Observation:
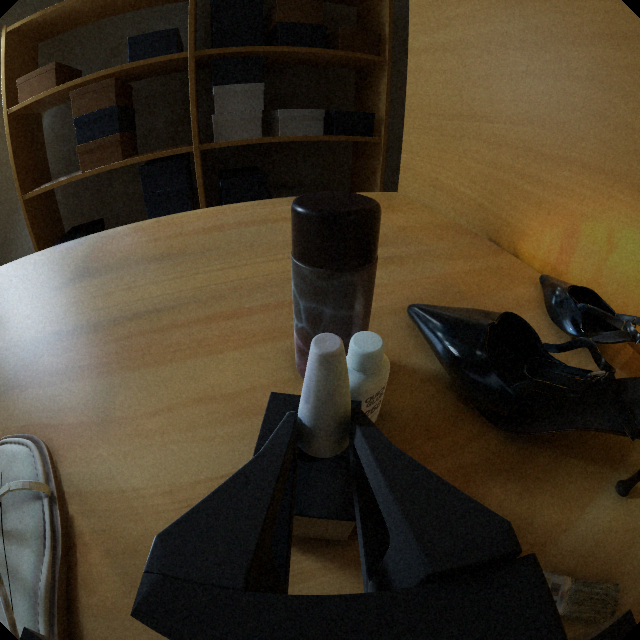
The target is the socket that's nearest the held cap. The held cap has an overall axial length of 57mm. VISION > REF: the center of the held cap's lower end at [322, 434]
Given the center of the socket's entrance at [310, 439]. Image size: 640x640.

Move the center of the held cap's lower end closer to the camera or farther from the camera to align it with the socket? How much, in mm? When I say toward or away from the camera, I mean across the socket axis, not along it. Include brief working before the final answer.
Leading end at [322, 434], socket at [310, 439]
Gap along the axis ≈ 9.8 mm
Pushed straight in, it lands at [322, 445]
Its miss has a component of 5.7 px closer to the camera
Scale that way ≈ 1.9 px/mm
Offset = 5.7 / 1.9 = 3.0 mm
Answer: farther, 3.0 mm
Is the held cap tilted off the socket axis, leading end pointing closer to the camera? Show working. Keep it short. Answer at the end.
If it were straight, the held cap would be seen about 31° from end-on
It's seen about 26° from end-on
Its tail end leans 31 - 26 = 5° closer to the camera, so its leading end points farther from the camera
Answer: no
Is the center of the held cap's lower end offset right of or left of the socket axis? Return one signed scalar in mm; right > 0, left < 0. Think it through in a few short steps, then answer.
Leading end at [322, 434], socket at [310, 439]
Gap along the axis ≈ 9.8 mm
Pushed straight in, it lands at [322, 445]
Its miss has a component of 11.7 px right
Scale that way ≈ 2.24 px/mm
Offset = 11.7 / 2.24 = 5.2 mm
Answer: +5.2
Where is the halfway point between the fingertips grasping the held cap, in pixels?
[323, 421]
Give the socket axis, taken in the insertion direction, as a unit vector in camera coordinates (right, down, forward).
[-0.02, 0.79, 0.61]
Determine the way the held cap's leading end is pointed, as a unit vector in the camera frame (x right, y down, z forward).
[-0.02, 0.74, 0.67]
